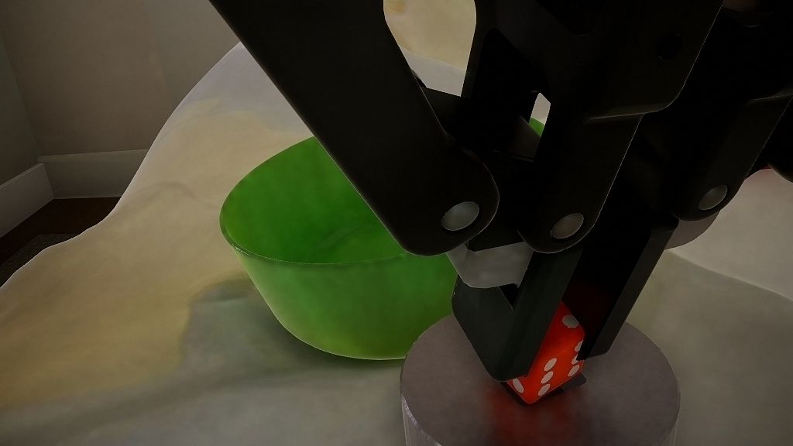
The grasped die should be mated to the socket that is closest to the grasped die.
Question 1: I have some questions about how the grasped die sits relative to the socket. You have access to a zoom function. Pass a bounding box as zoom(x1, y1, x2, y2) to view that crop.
zoom(440, 246, 640, 446)
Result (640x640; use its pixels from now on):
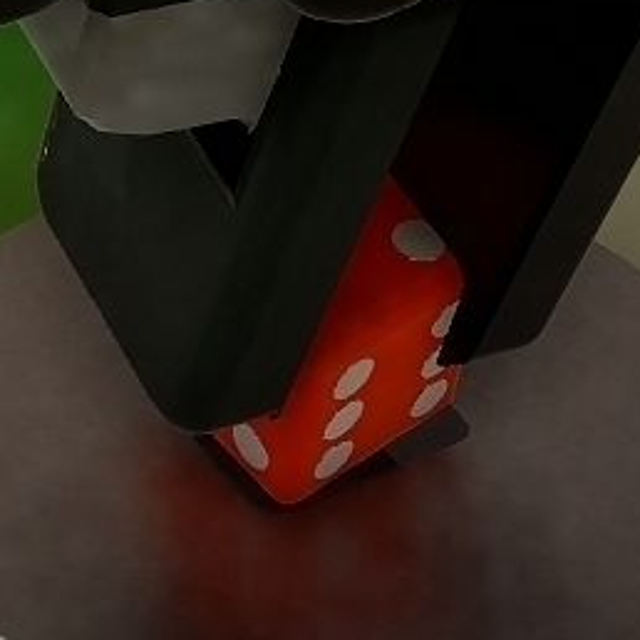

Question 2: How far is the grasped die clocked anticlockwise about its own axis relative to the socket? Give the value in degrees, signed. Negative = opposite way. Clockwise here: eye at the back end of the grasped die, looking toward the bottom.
10

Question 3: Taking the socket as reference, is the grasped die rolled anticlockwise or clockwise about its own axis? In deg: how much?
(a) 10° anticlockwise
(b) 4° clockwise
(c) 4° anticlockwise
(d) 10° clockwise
a

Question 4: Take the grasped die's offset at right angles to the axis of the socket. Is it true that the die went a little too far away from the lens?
No

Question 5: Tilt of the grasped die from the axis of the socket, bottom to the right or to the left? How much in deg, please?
Left, 7°

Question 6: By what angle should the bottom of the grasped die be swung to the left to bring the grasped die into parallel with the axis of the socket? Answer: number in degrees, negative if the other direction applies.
-7

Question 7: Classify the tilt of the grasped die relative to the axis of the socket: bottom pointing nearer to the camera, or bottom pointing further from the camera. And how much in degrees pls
Further, 13°

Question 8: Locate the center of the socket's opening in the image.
(301, 400)

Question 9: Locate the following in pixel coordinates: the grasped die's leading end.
(290, 380)

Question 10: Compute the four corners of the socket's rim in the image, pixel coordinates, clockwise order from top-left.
(133, 369), (335, 297), (481, 433), (263, 519)

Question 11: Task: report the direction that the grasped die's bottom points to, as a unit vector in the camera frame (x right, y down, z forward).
[0.01, 0.75, 0.66]

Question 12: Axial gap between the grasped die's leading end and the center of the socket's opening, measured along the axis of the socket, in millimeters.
2.3 mm

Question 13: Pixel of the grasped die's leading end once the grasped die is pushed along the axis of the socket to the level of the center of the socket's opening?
(290, 407)
